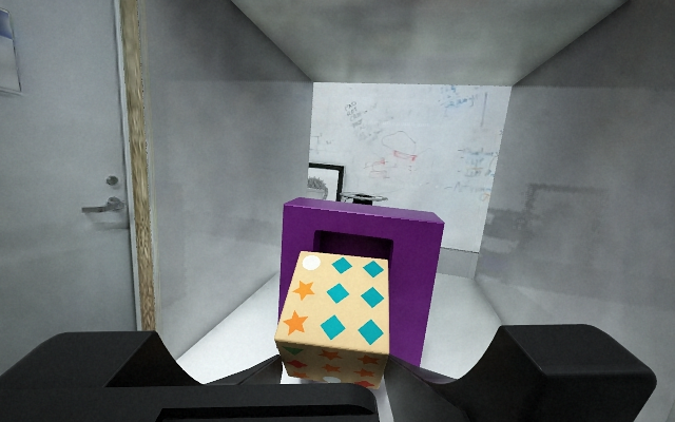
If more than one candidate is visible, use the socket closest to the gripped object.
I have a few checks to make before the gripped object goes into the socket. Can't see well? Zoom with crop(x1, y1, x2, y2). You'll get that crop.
crop(220, 160, 480, 420)
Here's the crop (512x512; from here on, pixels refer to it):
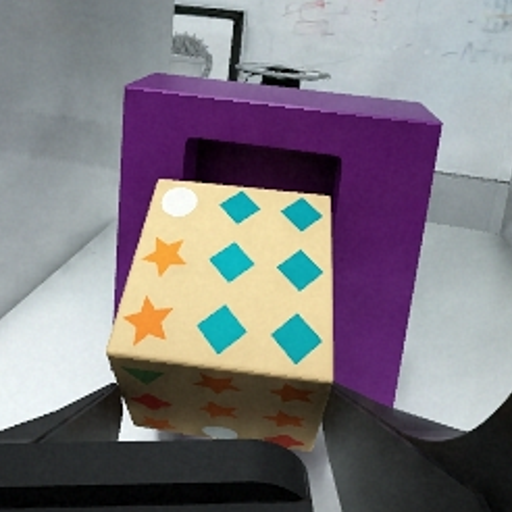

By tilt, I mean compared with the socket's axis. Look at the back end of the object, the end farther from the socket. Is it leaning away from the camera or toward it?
Away

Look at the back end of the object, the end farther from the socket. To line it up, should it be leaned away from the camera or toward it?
Toward it

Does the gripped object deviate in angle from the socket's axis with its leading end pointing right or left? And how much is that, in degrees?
8° left

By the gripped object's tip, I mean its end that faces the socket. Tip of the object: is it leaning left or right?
Left.

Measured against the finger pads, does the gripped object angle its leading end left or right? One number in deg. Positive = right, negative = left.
+8

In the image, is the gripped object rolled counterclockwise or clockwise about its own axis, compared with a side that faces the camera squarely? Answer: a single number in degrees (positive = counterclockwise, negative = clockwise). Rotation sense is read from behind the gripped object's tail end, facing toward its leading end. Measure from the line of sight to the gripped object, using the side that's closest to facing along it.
+4
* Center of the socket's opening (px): x=255, y=220
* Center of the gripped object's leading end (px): x=242, y=234
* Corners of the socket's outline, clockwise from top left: x=185, y=135, x=344, y=156, x=324, y=303, x=174, y=278
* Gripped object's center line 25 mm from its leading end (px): x=233, y=298
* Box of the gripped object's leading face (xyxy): [158, 175, 330, 283]
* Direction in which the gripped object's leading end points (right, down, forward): [0.13, -0.65, 0.75]
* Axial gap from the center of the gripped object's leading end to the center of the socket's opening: 15.3 mm
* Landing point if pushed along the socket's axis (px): x=247, y=217
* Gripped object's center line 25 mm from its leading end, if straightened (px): x=231, y=268
